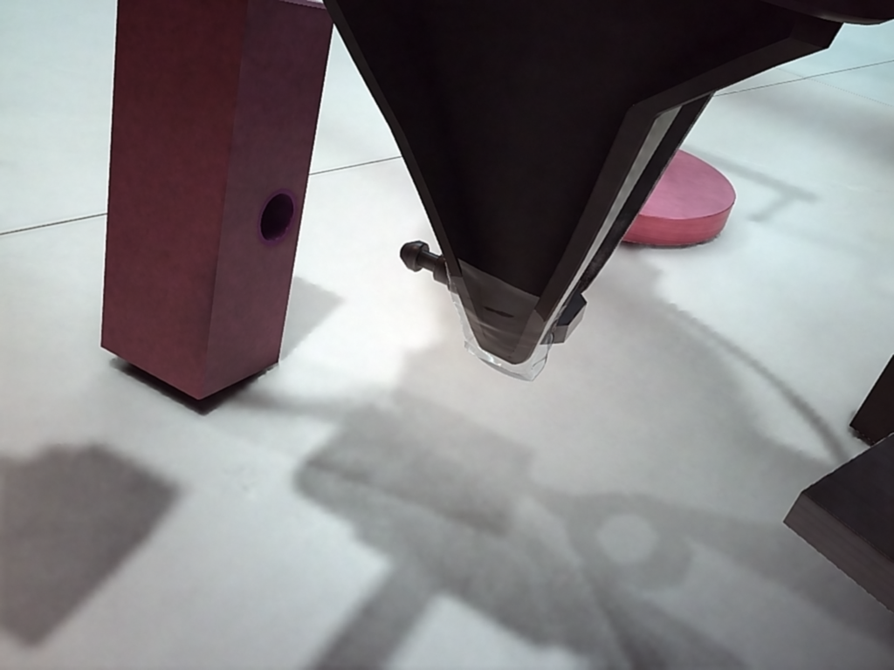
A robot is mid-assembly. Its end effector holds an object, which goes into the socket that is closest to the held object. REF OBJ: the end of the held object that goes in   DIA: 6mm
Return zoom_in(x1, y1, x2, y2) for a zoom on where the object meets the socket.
zoom_in(220, 70, 540, 390)
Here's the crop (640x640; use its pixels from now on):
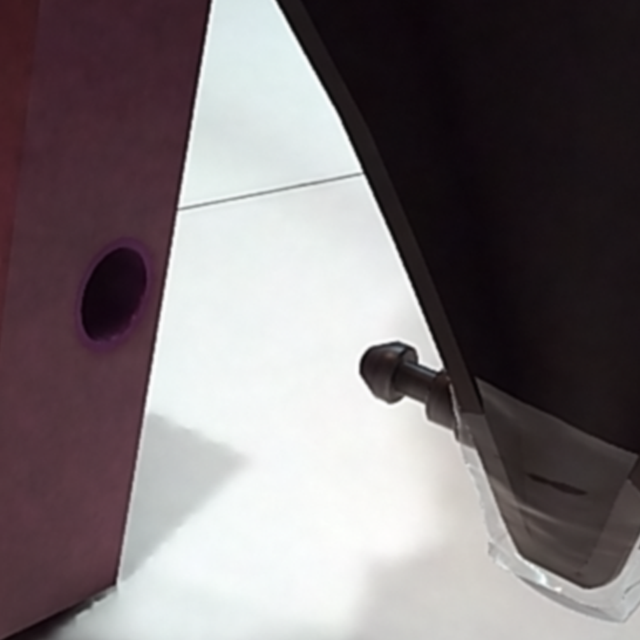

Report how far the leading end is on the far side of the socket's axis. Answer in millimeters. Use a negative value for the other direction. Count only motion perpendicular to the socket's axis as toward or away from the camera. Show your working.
Leading end at [365, 360], socket at [114, 295]
Gap along the axis ≈ 27.5 mm
Pushed straight in, it lands at [140, 269]
Its miss has a component of 14.1 px away from the camera
Scale that way ≈ 5.69 px/mm
Offset = 14.1 / 5.69 = 2.5 mm
So: 2.5

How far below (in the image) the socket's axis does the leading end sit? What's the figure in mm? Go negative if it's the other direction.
-3.5

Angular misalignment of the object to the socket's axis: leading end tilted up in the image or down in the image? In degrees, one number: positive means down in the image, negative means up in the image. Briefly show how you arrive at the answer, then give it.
Leading end at [365, 360]
10 mm back along its center line: [453, 397]
If it were straight, that would be at [454, 396]
The difference has a component of 1.0 px down in the image
At about 10.58 px/mm, that's 1.0 / 10.58 = 0.1 mm
Its rear end leans asin(0.1 / 10) = 1° that way, so its leading end points up in the image
So: -1

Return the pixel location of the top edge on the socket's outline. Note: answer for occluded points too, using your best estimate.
[132, 248]

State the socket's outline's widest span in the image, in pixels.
100

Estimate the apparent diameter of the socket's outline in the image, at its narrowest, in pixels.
59

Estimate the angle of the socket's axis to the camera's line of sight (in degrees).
56

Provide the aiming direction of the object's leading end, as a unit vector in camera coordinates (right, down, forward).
[-0.86, -0.39, 0.33]

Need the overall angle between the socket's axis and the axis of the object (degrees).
1
